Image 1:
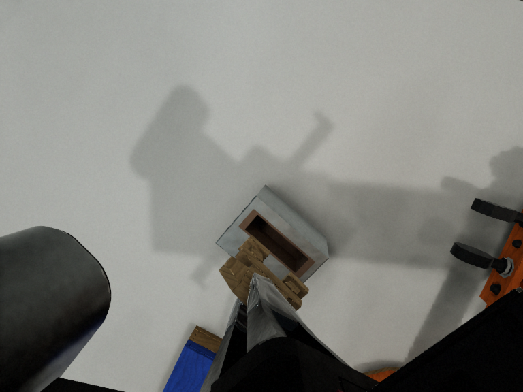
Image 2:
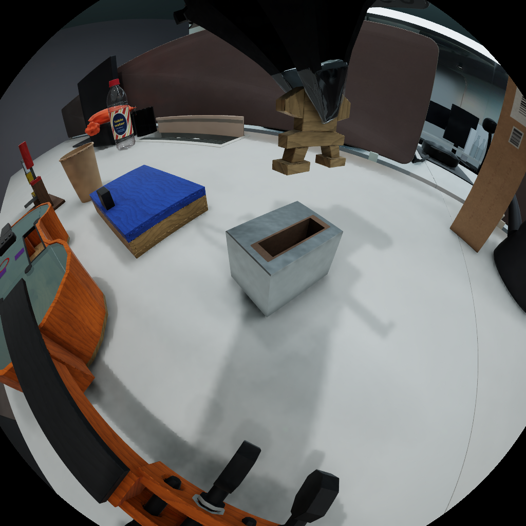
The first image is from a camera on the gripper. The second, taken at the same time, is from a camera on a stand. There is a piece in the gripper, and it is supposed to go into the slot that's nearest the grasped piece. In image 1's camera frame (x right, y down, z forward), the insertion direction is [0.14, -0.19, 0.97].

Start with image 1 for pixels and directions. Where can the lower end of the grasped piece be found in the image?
x=274, y=267

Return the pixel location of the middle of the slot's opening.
x=276, y=244

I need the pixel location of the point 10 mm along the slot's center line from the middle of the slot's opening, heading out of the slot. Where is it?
x=275, y=248

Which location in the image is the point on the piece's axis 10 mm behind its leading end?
x=270, y=275

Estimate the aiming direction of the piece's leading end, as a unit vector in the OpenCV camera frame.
[0.24, -0.23, 0.94]

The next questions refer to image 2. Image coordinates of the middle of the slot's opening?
x=293, y=234

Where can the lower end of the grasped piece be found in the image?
x=312, y=166

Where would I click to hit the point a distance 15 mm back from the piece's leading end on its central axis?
x=315, y=139

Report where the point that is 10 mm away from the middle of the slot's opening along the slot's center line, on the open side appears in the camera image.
x=295, y=223

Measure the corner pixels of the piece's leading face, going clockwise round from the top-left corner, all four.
x=271, y=169, x=330, y=160, x=345, y=165, x=286, y=175

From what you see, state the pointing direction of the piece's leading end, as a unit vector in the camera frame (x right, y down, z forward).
[-0.01, 0.74, 0.67]

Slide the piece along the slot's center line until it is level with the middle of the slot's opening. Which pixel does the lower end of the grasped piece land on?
x=299, y=239

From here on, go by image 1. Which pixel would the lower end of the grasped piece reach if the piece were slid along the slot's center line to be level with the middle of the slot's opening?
x=281, y=238

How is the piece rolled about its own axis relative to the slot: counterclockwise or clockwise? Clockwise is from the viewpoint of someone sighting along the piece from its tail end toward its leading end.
clockwise

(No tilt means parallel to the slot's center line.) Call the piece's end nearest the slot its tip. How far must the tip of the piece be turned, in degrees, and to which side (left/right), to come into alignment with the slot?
5 degrees, left

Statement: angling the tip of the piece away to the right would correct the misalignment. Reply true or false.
false

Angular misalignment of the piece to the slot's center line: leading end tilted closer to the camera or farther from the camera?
closer

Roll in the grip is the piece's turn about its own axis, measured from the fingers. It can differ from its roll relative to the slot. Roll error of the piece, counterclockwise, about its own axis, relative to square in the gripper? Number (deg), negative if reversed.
-1

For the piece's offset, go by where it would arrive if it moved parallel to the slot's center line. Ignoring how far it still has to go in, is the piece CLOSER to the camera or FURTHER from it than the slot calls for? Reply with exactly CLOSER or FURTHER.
CLOSER

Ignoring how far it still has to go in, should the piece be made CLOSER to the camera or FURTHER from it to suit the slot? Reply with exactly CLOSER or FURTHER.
FURTHER

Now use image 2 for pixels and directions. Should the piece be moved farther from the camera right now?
Yes
